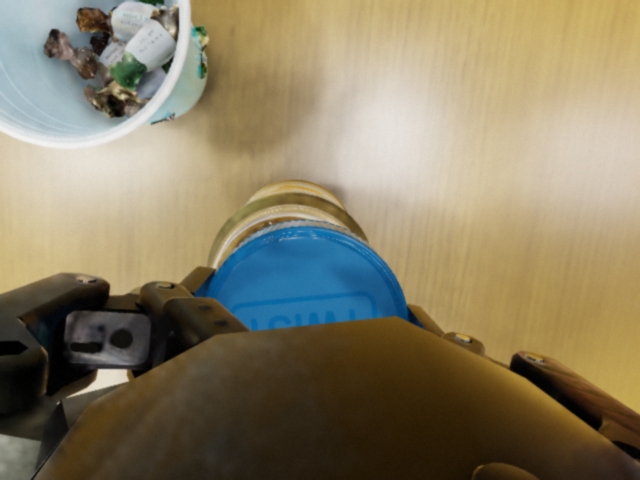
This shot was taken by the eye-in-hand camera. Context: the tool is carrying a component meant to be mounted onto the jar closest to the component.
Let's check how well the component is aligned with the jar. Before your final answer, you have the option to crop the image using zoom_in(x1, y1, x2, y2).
zoom_in(110, 100, 490, 480)
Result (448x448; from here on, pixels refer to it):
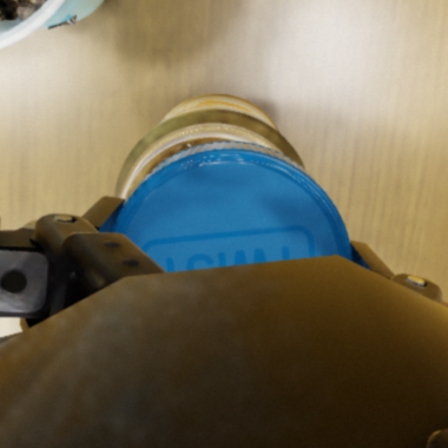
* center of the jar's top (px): (212, 227)
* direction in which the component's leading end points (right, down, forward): [-0.04, -0.13, 0.99]
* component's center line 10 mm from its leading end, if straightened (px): (229, 265)
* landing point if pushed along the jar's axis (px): (228, 243)
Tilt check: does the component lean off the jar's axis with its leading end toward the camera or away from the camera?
away
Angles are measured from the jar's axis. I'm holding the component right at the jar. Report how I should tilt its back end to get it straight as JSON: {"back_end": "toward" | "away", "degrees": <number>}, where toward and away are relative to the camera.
{"back_end": "away", "degrees": 4}
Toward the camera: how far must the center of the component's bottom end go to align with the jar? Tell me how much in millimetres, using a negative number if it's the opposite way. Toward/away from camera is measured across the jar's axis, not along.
5.7
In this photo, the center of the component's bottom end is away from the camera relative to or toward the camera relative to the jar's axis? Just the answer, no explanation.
away
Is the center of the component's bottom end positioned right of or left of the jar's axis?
right
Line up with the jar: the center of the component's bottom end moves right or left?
left
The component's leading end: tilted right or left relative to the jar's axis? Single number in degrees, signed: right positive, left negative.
0
